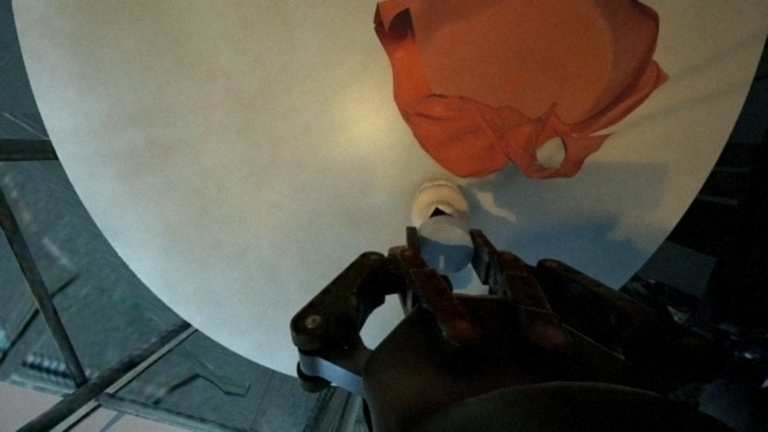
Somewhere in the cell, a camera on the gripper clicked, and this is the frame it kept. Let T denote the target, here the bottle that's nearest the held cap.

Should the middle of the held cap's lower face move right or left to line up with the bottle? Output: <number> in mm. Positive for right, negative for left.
-0.3
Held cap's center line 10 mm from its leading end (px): [442, 247]
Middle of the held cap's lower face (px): [442, 239]
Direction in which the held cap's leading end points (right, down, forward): [0.16, -0.41, 0.90]
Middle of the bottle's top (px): [440, 222]
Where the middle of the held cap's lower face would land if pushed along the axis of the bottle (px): [440, 225]
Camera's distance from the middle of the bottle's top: 20.8 cm
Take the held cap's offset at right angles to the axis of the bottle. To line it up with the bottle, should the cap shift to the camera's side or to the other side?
the camera's side
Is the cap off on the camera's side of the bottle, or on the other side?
the other side
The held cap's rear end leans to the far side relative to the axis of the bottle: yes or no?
Yes
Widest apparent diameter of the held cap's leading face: 55 px
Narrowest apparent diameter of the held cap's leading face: 46 px
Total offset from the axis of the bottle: 2.4 mm
